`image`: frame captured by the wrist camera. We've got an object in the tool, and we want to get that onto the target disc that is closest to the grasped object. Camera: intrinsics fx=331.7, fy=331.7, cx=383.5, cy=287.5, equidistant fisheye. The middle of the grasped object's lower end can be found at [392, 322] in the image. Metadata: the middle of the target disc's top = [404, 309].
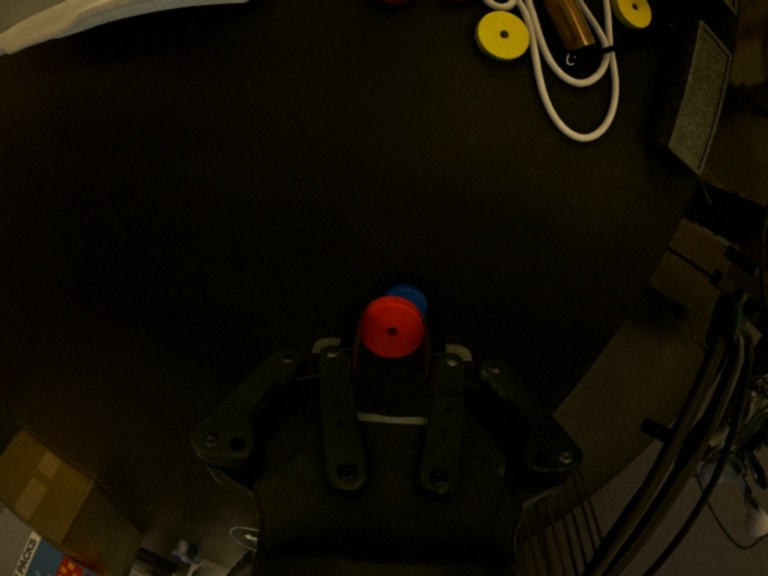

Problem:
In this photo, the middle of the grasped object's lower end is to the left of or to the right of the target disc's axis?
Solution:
Left

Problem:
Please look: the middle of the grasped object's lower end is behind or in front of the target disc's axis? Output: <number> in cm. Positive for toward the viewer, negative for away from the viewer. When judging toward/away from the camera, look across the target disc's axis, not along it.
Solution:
2.76

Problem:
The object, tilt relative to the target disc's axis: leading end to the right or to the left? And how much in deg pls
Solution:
0 degrees

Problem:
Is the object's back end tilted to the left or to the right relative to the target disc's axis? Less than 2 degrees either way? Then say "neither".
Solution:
neither
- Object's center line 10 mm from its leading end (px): [392, 332]
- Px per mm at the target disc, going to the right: 1.3
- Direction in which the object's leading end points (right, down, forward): [0.03, -0.44, 0.90]
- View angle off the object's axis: 32 degrees
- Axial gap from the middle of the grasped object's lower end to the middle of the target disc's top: 5.94 cm
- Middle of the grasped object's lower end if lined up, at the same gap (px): [406, 360]
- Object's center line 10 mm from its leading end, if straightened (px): [392, 333]
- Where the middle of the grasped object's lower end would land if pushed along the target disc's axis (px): [393, 276]
